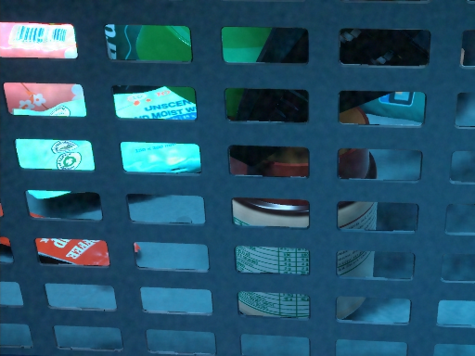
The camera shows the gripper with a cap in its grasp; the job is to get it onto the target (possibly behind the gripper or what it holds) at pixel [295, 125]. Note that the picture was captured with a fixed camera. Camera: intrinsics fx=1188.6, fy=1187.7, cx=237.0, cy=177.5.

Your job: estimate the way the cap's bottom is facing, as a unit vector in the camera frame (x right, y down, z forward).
[-0.35, 0.78, 0.52]
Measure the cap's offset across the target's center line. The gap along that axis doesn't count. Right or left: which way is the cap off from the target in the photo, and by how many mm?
Left, 30.9 mm
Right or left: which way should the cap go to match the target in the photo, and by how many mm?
Right, 30.9 mm
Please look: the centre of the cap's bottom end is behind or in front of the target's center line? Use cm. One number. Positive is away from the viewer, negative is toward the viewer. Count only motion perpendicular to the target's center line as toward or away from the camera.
0.85
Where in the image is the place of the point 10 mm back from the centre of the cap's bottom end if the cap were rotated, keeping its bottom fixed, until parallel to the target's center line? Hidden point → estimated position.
(215, 47)
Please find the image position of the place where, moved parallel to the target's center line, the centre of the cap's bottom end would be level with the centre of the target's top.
(218, 116)
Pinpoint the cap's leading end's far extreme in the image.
(217, 31)
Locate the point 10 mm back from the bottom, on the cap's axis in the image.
(225, 48)
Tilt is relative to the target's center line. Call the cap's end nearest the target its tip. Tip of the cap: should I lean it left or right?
Right.
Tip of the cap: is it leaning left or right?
Left.
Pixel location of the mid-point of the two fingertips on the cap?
(199, 90)
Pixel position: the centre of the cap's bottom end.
(216, 69)
